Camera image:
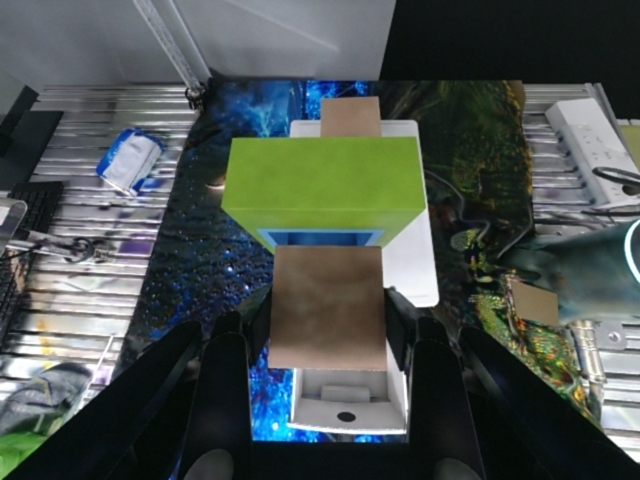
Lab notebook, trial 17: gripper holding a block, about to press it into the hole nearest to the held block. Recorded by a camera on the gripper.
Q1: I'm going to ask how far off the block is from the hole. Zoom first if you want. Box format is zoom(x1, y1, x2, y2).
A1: zoom(240, 160, 460, 380)
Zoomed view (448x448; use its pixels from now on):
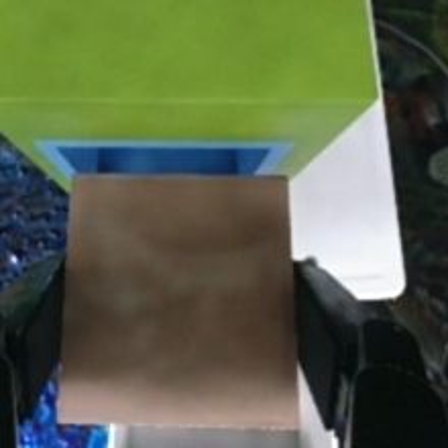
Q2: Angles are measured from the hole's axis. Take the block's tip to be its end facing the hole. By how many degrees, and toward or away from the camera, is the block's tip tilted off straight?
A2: 5 degrees, toward the camera.
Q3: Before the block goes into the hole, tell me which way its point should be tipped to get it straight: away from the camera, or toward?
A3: Away
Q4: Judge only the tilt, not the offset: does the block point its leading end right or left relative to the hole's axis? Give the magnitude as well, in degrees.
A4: 0 degrees
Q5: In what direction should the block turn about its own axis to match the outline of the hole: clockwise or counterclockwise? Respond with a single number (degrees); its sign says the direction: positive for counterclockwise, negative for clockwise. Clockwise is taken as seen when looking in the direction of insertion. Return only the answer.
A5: 0
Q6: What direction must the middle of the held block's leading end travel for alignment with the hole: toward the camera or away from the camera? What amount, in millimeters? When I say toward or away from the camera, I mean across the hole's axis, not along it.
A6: Unclear from this view: probably between 4.0 mm toward and 7.0 mm away. A closer look or another angle would help.
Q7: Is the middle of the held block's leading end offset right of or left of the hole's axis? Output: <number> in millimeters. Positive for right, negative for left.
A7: 4.3
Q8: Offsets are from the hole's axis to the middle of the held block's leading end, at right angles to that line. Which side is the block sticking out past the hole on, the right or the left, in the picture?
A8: right
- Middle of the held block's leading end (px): (177, 190)
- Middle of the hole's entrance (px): (165, 176)
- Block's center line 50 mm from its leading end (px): (177, 354)
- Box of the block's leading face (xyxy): [70, 172, 289, 201]
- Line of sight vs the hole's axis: 75 degrees
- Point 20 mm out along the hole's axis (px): (164, 236)
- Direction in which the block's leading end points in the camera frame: [0.01, -0.98, 0.21]
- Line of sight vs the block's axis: 82 degrees
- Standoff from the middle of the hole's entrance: 5.4 mm
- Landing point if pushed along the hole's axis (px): (178, 174)
